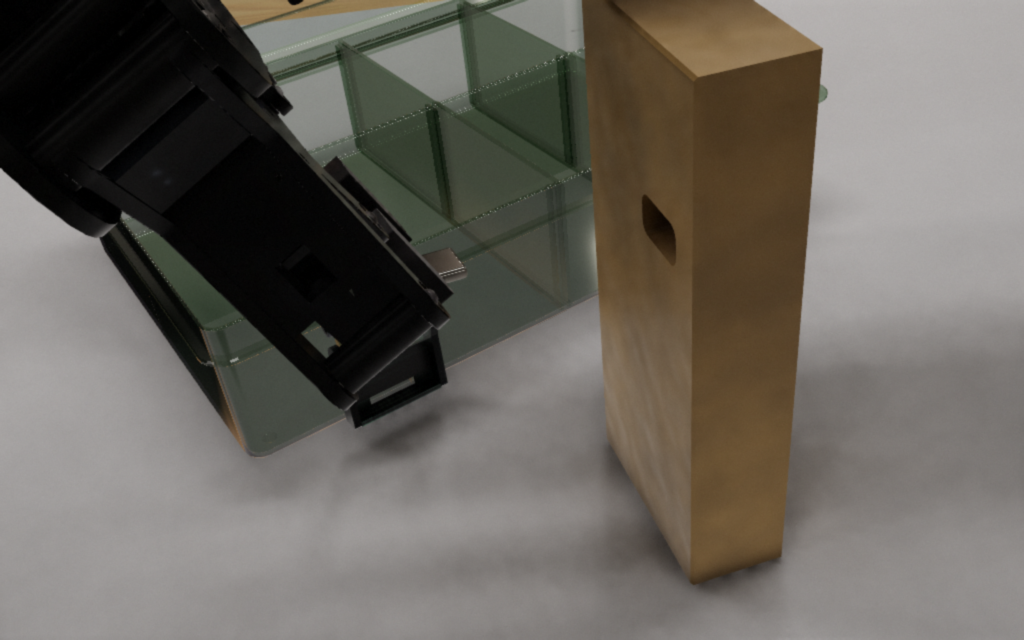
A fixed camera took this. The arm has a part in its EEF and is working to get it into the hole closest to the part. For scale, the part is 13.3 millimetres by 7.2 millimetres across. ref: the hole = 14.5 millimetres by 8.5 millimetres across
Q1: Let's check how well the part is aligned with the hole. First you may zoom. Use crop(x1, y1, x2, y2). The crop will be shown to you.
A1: crop(390, 60, 730, 400)
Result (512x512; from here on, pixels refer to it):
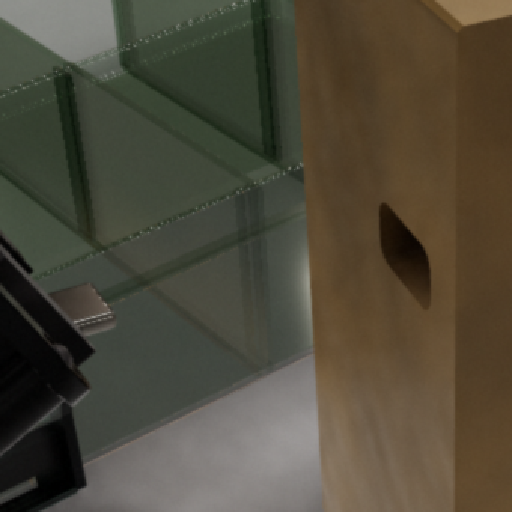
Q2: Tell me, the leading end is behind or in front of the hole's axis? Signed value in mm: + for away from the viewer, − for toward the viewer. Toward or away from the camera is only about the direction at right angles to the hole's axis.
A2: 4.2
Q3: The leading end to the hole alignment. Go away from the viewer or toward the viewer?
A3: Toward
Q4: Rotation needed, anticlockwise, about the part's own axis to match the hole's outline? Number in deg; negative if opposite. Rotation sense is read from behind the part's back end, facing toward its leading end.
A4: 1
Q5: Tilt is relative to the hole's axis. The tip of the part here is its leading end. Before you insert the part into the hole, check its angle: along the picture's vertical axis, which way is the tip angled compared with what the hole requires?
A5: Up
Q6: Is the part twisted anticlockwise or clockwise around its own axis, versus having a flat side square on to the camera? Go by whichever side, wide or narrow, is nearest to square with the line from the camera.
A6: Clockwise
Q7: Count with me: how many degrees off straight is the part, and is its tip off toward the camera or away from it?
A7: 8 degrees, away from the camera.
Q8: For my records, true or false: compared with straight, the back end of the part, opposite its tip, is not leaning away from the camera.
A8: True
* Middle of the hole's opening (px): (404, 255)
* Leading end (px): (103, 304)
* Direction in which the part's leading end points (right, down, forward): [0.91, -0.28, 0.31]
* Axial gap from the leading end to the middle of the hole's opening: 35.1 mm
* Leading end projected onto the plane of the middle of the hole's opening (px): (386, 231)
